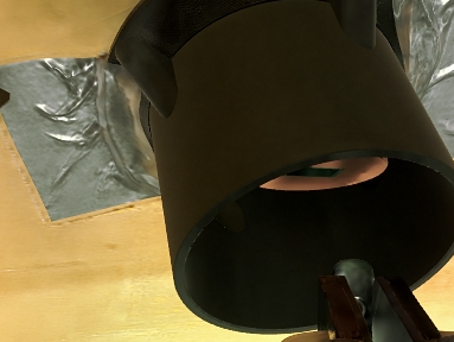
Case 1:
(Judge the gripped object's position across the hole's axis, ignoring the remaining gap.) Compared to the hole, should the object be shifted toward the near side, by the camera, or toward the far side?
Toward the far side, 4.9 mm.

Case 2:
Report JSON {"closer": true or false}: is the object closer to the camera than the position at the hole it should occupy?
{"closer": true}

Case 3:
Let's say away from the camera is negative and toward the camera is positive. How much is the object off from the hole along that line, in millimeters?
+4.9 mm

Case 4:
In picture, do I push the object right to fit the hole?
No

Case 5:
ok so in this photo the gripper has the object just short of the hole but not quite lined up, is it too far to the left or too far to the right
too far to the right

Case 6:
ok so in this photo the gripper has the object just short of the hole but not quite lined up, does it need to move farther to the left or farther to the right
farther to the left
